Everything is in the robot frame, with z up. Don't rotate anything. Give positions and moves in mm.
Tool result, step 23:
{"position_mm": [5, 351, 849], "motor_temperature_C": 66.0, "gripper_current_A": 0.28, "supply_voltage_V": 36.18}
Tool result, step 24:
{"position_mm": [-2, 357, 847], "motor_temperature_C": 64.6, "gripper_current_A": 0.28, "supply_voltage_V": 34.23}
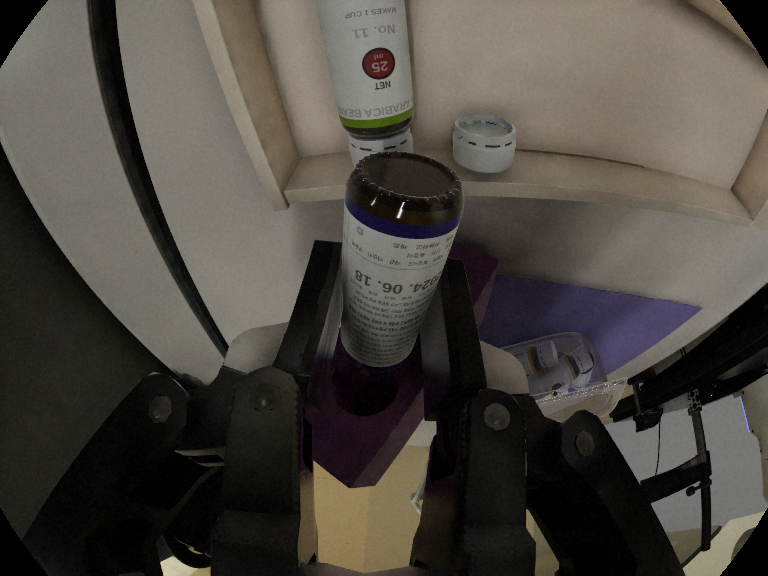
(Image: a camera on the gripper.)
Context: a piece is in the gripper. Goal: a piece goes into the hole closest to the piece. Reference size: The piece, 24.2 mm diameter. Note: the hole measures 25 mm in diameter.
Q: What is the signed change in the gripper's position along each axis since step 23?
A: [-7, 6, -2]
